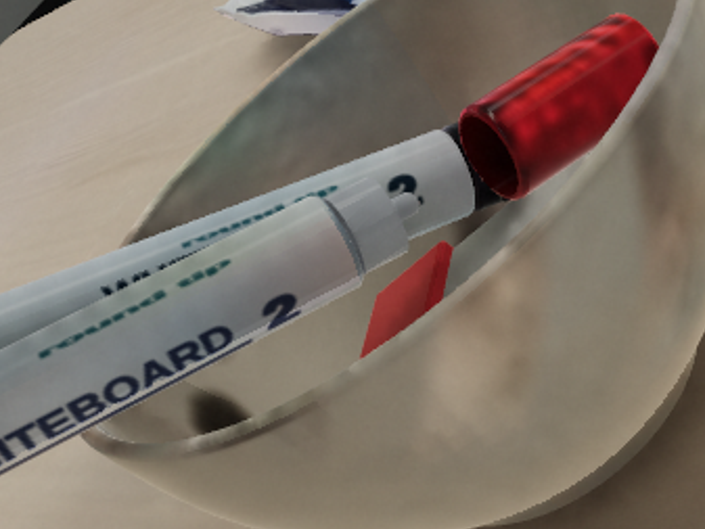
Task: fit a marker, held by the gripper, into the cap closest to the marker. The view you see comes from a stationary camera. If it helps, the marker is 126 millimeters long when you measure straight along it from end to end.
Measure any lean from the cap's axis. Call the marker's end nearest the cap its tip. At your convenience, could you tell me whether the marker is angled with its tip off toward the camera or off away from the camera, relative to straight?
Toward
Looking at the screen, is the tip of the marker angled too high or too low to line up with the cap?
Too low
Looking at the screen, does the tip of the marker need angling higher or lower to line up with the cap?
Higher
